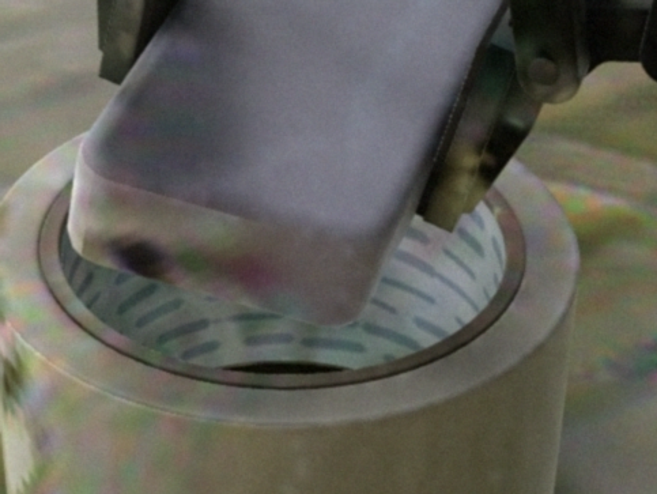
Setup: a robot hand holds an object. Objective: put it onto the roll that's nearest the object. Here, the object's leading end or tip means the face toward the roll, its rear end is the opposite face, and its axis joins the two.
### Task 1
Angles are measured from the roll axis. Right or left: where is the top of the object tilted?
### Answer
right

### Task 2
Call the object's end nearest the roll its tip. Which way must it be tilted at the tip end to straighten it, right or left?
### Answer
right

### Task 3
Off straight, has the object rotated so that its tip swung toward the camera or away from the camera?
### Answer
Away from the camera
